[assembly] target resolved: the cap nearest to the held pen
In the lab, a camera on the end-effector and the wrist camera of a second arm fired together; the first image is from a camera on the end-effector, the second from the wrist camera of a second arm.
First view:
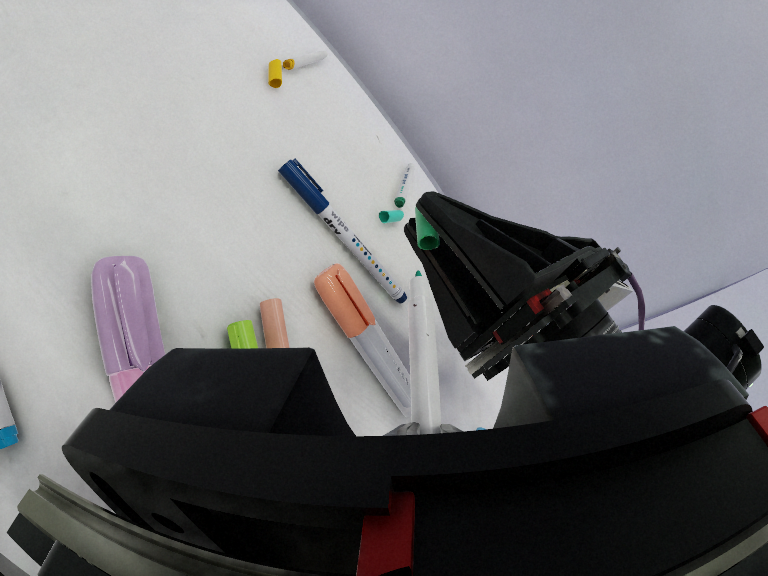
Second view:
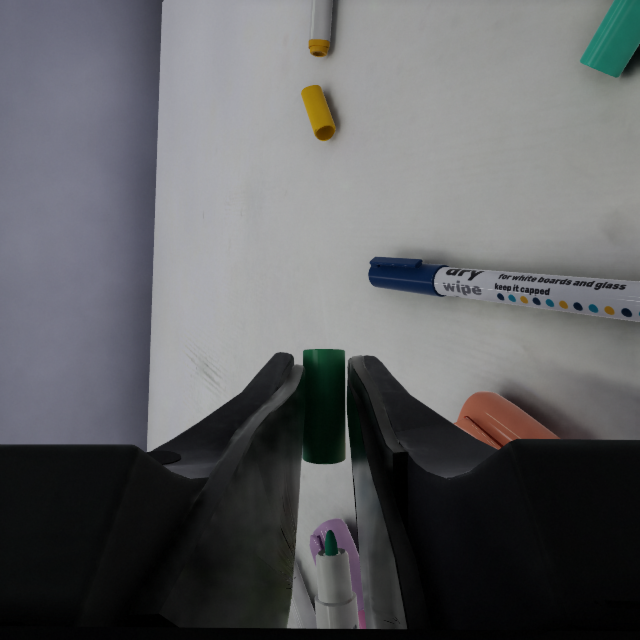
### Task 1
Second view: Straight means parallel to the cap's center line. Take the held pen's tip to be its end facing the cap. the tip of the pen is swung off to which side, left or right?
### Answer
left

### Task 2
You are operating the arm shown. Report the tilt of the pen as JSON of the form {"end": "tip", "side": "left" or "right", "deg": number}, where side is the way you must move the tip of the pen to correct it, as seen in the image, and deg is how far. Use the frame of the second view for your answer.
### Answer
{"end": "tip", "side": "right", "deg": 5.2}

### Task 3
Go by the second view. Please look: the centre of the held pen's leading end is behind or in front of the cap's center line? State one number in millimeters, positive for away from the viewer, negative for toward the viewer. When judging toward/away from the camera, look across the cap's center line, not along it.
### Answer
7

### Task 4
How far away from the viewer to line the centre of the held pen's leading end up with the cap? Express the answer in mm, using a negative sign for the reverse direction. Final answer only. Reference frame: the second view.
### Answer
-7

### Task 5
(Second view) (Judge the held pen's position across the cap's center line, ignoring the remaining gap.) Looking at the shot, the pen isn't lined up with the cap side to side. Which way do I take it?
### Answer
Left

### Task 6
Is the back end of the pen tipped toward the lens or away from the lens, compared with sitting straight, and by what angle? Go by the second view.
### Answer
Toward the lens, 2.6°
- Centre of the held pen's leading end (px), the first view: (418, 270)
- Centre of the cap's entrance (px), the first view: (428, 242)
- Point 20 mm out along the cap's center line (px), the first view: (431, 270)
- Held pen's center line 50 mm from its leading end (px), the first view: (423, 366)
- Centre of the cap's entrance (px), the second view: (324, 460)
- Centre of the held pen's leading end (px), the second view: (329, 529)
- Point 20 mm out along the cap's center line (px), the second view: (324, 534)
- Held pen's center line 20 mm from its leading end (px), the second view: (336, 603)
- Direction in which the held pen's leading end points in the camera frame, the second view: [-0.09, -0.99, 0.13]
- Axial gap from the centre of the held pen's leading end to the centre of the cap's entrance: 21 mm
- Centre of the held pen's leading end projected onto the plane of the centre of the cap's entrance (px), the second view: (329, 456)
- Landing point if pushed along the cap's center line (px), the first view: (415, 241)

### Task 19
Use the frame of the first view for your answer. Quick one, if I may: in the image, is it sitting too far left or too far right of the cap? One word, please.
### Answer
left

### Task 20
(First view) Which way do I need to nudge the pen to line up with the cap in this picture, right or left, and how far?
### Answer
Right, 7 mm

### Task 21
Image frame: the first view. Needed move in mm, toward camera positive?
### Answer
-2 mm
